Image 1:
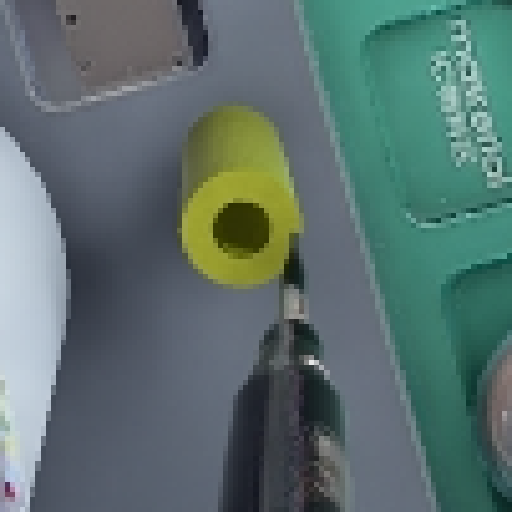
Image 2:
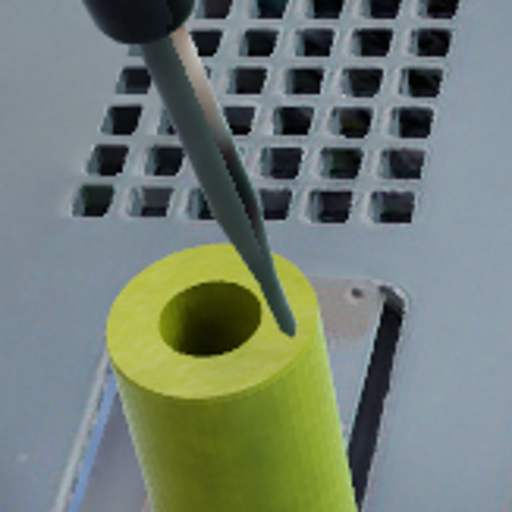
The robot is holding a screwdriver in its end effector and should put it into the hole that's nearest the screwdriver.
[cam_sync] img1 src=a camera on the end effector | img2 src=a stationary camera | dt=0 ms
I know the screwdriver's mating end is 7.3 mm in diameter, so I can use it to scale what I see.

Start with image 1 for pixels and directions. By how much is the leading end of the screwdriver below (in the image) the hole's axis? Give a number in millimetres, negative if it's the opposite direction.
0
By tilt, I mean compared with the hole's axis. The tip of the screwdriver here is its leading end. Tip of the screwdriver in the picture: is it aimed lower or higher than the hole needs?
higher
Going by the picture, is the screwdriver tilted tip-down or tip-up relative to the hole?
tip-up
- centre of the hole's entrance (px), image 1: x=241, y=229
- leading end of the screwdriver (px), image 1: x=295, y=232
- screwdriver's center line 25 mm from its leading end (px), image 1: x=292, y=309
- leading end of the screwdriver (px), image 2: x=292, y=335
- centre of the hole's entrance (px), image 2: x=210, y=318
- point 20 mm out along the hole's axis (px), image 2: x=163, y=121
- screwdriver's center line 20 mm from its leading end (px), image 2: x=215, y=158
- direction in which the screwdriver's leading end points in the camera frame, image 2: [0.35, 0.59, 0.73]
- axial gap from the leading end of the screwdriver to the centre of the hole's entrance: 1 mm
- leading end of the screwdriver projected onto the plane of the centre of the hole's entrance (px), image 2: x=293, y=343
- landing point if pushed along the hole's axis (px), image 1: x=295, y=230
